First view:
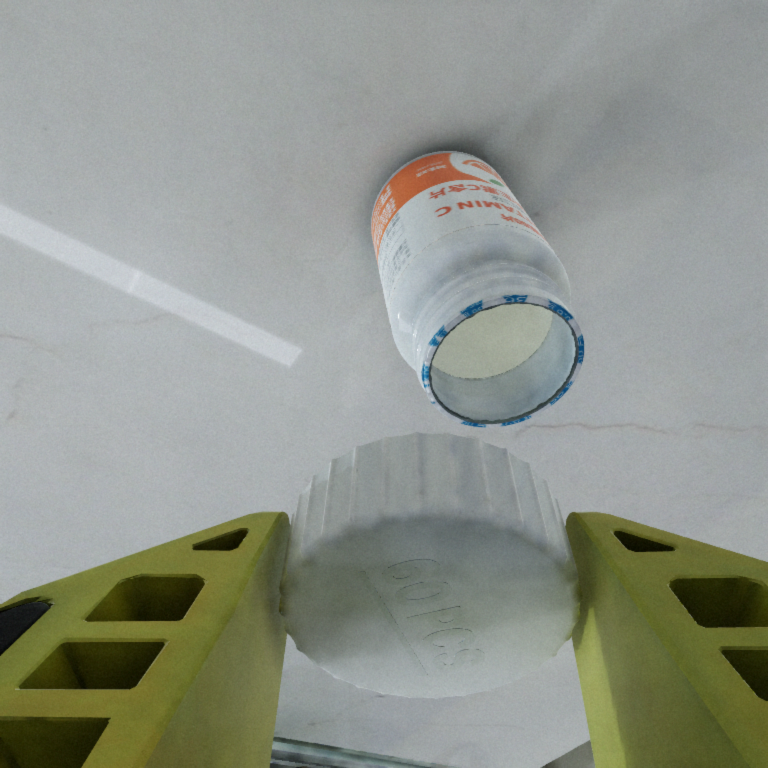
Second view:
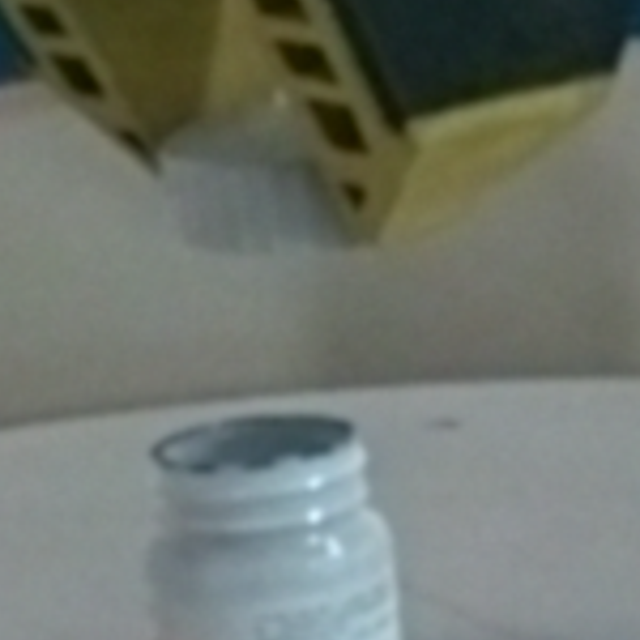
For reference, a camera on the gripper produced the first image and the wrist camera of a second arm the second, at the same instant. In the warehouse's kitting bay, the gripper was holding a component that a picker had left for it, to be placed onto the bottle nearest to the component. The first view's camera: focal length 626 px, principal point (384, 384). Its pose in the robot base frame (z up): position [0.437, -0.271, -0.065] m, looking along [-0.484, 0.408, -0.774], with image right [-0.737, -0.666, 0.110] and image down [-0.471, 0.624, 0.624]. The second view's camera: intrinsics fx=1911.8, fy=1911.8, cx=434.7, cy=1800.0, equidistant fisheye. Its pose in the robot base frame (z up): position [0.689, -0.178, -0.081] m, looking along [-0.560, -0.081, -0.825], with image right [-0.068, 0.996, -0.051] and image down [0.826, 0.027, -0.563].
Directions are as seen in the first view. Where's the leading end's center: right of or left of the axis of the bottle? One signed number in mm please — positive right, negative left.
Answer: -22.6
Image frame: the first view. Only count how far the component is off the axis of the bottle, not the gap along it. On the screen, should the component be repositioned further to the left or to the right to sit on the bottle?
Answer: It should be repositioned further to the right.
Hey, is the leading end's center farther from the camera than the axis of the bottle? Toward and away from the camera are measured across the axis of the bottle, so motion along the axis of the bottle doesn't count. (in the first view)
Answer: no
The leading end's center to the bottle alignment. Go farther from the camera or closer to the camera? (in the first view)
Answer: farther
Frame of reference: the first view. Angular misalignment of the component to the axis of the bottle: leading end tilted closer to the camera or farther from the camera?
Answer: farther
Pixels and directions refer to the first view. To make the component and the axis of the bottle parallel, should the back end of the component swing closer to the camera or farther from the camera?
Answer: farther
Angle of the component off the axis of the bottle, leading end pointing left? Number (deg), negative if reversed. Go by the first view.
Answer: -6
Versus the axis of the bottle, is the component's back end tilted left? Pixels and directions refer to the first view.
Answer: yes
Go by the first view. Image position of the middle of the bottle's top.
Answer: (504, 367)
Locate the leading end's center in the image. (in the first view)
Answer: (425, 535)
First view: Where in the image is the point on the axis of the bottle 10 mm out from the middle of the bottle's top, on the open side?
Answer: (516, 397)
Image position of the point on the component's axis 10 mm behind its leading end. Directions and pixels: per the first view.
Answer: (427, 588)
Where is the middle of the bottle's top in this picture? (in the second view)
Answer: (253, 438)
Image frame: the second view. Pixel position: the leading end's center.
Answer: (308, 216)
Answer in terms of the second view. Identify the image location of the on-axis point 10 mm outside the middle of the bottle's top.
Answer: (247, 385)
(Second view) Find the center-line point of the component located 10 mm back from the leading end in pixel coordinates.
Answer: (303, 159)
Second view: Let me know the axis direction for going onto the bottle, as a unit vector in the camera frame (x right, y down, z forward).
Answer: [0.05, 0.56, 0.82]
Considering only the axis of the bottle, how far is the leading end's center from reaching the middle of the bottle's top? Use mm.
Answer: 42.8 mm
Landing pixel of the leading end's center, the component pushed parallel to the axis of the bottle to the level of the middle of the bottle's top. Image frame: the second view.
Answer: (329, 461)
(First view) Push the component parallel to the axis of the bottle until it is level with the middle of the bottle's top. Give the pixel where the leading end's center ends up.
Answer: (392, 370)
